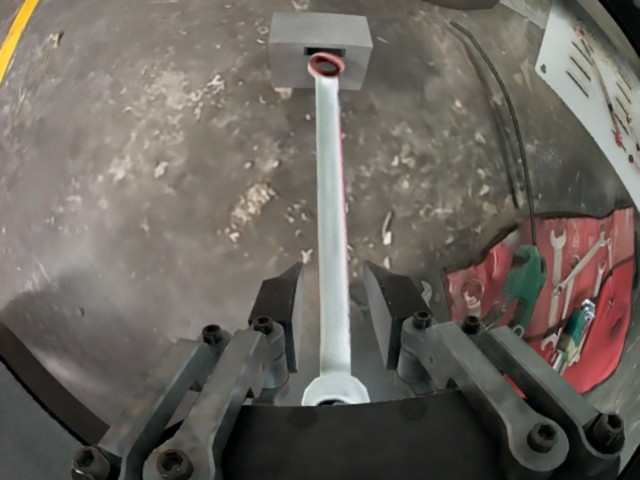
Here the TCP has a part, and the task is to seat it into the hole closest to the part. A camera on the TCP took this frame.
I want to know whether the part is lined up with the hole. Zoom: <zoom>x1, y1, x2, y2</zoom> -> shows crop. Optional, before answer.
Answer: <zoom>260, 40, 380, 160</zoom>
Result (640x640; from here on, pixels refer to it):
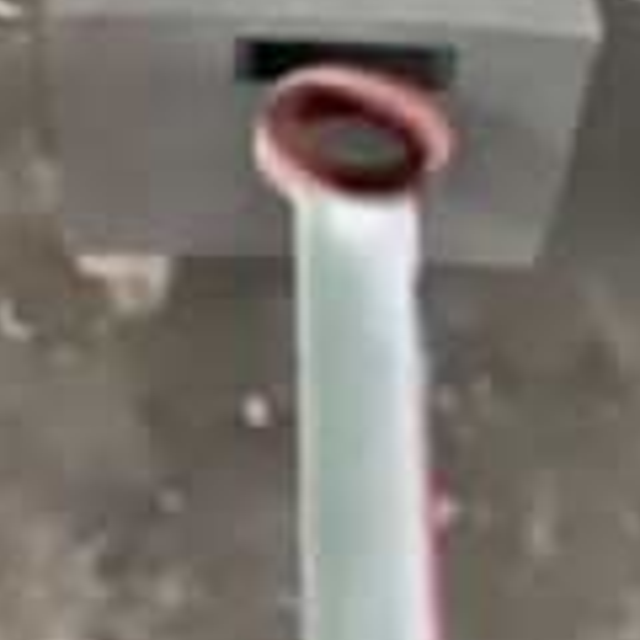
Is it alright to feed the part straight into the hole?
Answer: Not yet. Twist the part 5 degrees counterclockwise, as seen from its rear end. Then push it straight in.
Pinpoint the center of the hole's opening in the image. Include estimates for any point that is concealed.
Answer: (346, 63)
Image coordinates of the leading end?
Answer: (349, 82)
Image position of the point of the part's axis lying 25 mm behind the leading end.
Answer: (356, 213)
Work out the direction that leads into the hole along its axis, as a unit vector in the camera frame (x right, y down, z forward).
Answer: [-0.02, -0.97, 0.25]
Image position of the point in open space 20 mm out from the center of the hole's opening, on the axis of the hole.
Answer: (351, 162)
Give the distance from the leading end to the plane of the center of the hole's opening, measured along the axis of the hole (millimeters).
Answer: 3.7
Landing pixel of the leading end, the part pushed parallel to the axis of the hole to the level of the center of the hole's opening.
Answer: (348, 65)
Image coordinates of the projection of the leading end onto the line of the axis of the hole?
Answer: (347, 80)
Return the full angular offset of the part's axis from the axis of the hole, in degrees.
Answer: 0
